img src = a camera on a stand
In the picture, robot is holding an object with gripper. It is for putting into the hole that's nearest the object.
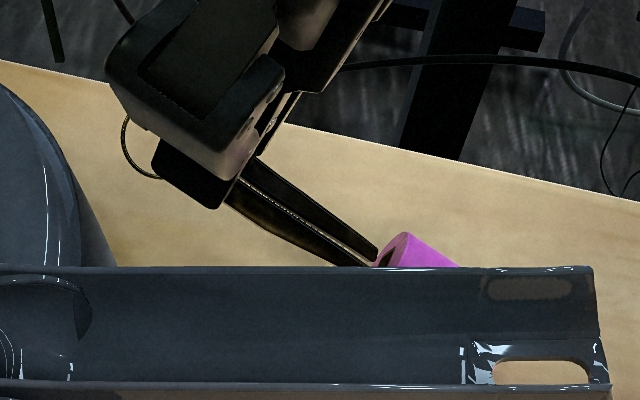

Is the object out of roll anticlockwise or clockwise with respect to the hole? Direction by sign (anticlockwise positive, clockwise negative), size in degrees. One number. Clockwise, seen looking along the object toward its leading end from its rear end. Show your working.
Across its leading end, its midline runs from [363, 281] to [380, 253]
Matched to the hole, that would run from [365, 280] to [378, 255]
So it's rolled about 22° clockwise
Answer: -22

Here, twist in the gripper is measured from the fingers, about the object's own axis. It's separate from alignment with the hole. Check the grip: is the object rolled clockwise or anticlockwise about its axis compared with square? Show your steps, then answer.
Across its leading end, its midline runs from [363, 281] to [380, 253]
Square in the fingers, that would run from [366, 279] to [377, 255]
So it's rolled about 27° clockwise
Answer: clockwise

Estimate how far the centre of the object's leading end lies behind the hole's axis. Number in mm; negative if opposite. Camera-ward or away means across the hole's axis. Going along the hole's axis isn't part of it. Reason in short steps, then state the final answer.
Leading end at [371, 267], hole at [379, 273]
Gap along the axis ≈ 2.1 mm
Pushed straight in, it lands at [377, 271]
Its miss has a component of 1.9 px away from the viewer
Scale that way ≈ 0.81 px/mm
Offset = 1.9 / 0.81 = 2.3 mm
Answer: 2.3
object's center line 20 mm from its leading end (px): [314, 228]
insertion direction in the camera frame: [0.83, 0.54, 0.15]
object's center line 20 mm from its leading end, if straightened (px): [313, 229]
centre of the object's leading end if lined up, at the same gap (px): [372, 269]
